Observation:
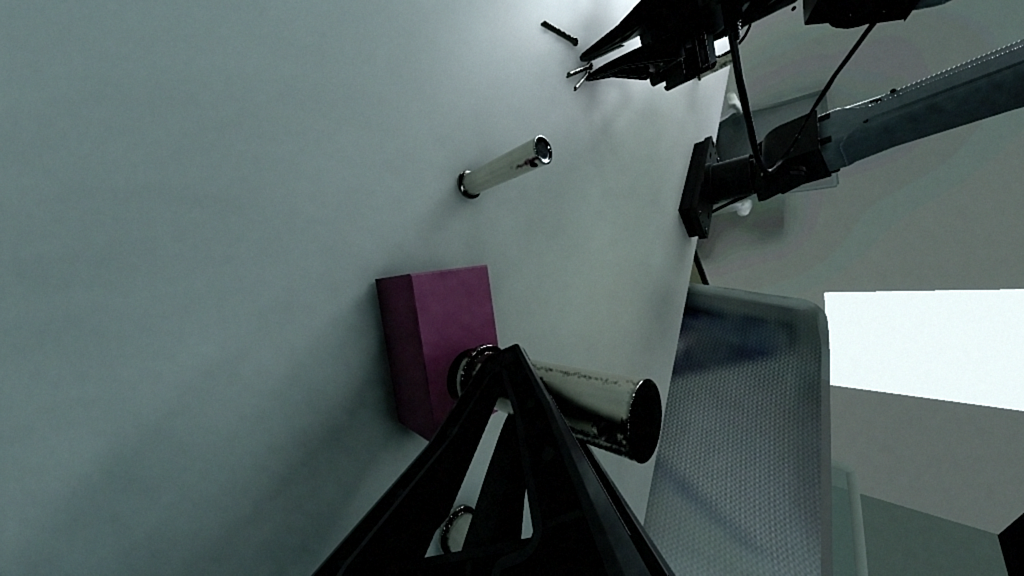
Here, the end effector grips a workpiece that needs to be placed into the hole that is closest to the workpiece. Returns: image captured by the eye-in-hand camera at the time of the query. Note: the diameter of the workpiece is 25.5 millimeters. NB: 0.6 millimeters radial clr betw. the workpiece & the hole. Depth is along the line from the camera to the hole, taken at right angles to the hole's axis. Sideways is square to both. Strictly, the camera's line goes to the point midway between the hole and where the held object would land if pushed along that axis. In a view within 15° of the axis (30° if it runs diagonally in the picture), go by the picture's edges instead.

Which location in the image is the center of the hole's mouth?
(471,376)
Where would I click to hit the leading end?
(483,376)
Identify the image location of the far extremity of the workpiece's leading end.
(505,382)
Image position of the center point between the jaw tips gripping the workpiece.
(522,374)
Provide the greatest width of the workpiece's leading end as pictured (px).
67 px
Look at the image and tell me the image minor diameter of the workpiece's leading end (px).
49 px
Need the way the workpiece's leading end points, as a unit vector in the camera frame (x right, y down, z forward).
[-0.69, 0.04, 0.72]
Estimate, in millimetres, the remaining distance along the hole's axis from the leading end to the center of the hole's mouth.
23.3 mm
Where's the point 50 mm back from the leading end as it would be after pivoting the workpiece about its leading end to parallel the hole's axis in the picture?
(595,406)
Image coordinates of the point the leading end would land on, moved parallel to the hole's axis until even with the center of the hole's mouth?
(450,367)
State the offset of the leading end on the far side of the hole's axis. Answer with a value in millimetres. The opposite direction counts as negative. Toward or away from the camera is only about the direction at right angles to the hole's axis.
-12.7
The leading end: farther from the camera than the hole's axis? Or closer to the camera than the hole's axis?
Closer
